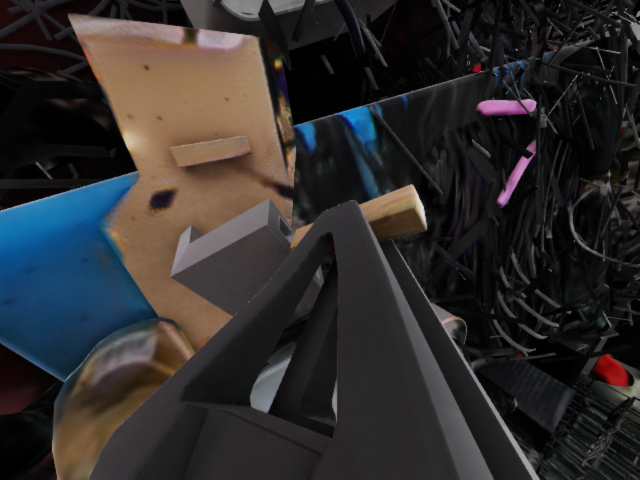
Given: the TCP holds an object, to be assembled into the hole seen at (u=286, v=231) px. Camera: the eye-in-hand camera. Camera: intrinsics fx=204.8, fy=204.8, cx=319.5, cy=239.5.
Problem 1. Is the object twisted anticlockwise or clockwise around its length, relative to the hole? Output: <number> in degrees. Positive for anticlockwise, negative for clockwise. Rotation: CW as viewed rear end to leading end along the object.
3

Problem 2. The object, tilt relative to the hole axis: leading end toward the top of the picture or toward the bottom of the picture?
up

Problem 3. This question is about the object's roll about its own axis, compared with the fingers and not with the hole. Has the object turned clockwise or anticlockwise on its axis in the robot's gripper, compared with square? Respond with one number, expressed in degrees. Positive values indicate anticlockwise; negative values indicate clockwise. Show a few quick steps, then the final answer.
Across its leading end, its midline runs from (292, 238) to (309, 252)
Square in the fingers, that would run from (292, 238) to (309, 251)
So it's rolled about 2° clockwise
So: -2

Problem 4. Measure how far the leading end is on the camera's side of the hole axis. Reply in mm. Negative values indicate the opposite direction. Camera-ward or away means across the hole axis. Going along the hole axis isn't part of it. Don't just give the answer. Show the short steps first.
Leading end at (301, 245), hole at (286, 231)
Gap along the axis ≈ 5.7 mm
Pushed straight in, it lands at (289, 251)
Its miss has a component of 6.1 px nearer to the camera
Scale that way ≈ 0.69 px/mm
Offset = 6.1 / 0.69 = 8.8 mm
So: 8.8

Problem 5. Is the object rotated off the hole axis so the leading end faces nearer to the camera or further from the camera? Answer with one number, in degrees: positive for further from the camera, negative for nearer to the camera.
26

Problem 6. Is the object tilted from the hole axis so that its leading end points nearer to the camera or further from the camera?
further
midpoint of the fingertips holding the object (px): (352, 218)
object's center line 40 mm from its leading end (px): (392, 215)
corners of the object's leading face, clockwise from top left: (295, 229), (311, 243), (306, 261), (289, 247)
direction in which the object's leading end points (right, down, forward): [-0.78, 0.25, 0.58]
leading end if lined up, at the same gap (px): (296, 226)
